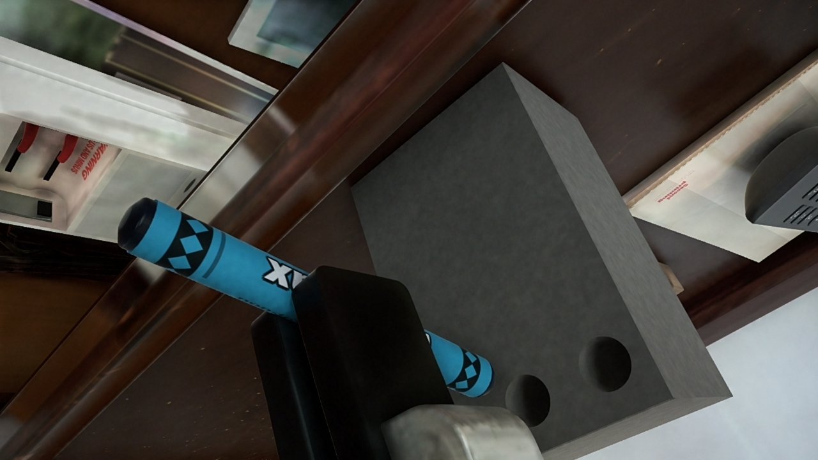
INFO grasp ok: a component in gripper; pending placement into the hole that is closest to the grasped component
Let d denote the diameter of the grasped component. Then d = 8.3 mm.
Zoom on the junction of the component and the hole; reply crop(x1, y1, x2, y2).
crop(400, 310, 550, 460)
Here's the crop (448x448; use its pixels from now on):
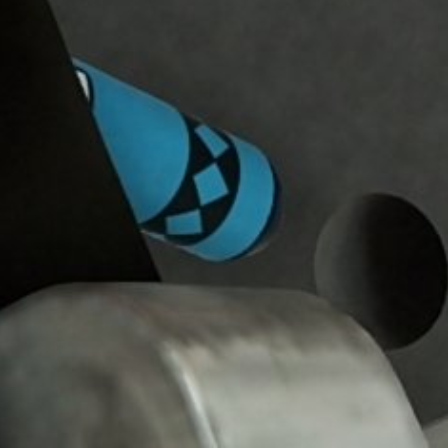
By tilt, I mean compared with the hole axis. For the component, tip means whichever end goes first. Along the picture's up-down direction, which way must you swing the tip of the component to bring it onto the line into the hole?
Upward
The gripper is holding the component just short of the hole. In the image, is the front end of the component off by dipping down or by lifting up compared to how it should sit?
down
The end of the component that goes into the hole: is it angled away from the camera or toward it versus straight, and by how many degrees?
Toward the camera, 8°
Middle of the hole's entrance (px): (379, 270)
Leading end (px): (255, 213)
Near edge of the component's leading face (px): (295, 210)
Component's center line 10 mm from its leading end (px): (158, 169)
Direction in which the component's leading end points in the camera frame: [0.71, 0.43, 0.55]
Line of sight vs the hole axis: 29°
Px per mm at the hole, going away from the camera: 11.6
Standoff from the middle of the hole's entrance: 17.8 mm
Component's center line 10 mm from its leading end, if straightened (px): (171, 211)
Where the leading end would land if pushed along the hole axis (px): (382, 215)
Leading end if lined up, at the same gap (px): (251, 274)
